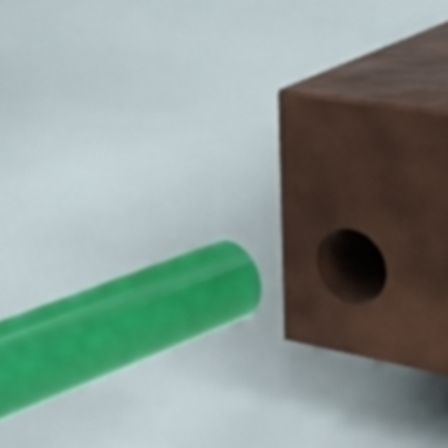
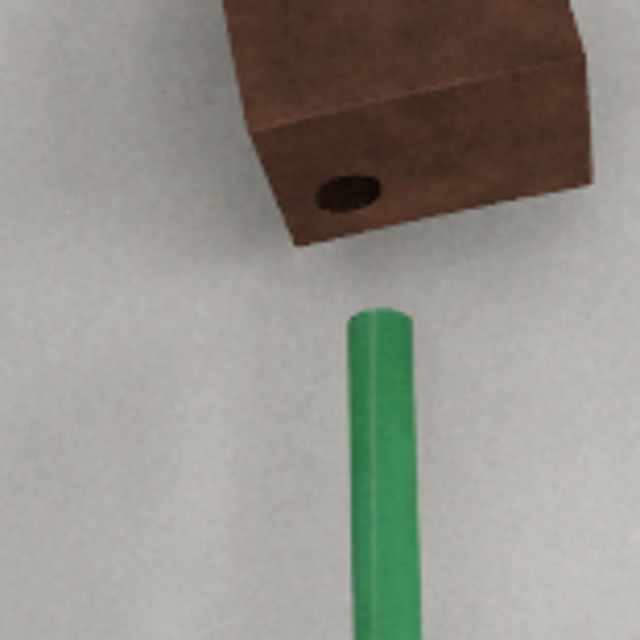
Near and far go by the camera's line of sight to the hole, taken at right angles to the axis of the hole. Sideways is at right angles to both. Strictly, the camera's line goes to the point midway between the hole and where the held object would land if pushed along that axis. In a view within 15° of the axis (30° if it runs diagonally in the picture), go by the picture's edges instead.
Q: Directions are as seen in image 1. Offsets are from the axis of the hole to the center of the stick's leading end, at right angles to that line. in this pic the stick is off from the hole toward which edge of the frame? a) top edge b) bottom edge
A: a
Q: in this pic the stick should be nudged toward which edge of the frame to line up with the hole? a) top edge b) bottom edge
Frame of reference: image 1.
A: b
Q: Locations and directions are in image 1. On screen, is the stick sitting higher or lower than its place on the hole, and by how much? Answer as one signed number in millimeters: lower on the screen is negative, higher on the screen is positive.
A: +5 mm
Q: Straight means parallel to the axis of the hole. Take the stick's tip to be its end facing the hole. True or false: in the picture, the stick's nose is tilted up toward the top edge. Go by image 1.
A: False
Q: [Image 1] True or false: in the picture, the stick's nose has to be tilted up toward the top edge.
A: True
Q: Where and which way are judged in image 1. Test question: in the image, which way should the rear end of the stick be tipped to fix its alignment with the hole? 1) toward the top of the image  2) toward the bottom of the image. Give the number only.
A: 2
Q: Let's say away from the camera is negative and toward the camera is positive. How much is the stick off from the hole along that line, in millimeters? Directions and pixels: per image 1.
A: +4 mm
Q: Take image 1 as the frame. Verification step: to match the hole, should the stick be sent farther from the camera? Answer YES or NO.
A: YES
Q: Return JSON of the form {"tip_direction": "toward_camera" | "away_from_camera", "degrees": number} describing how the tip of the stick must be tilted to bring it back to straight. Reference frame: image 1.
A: {"tip_direction": "away_from_camera", "degrees": 7}
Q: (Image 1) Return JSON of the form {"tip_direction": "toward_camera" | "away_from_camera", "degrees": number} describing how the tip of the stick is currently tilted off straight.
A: {"tip_direction": "toward_camera", "degrees": 7}
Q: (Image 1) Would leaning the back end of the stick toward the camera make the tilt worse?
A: No
